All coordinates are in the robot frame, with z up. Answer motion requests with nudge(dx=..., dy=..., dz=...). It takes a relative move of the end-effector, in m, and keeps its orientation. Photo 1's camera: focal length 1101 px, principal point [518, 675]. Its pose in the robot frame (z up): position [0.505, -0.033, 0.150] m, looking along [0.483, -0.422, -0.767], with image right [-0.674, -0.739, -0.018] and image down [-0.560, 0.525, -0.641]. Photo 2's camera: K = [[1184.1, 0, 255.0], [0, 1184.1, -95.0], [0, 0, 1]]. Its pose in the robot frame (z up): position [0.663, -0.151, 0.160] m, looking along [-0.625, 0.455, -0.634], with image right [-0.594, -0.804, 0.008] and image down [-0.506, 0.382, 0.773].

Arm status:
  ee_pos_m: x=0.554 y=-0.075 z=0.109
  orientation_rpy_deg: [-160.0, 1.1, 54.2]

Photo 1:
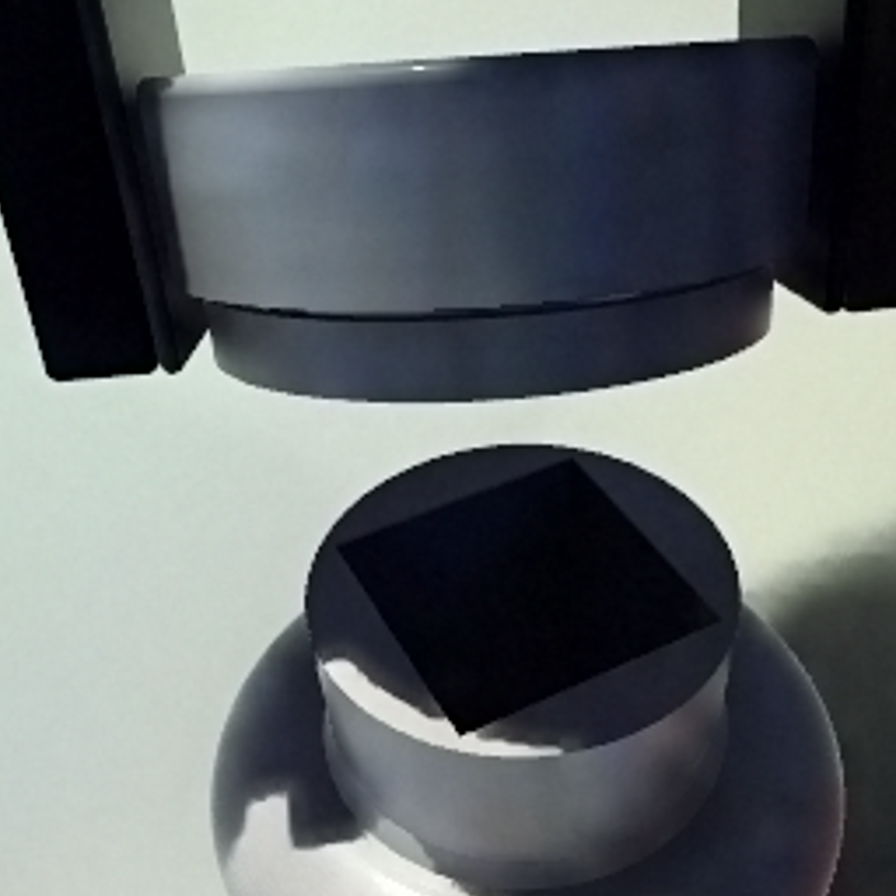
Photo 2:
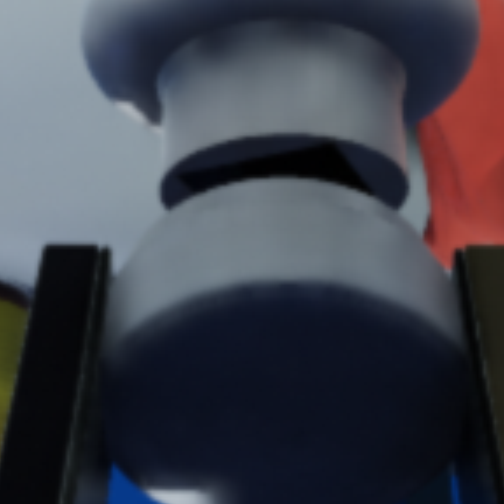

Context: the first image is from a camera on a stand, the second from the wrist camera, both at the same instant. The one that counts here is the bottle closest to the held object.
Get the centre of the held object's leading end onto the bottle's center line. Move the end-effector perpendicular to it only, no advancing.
nudge(dx=-0.007, dy=0.004, dz=0.000)
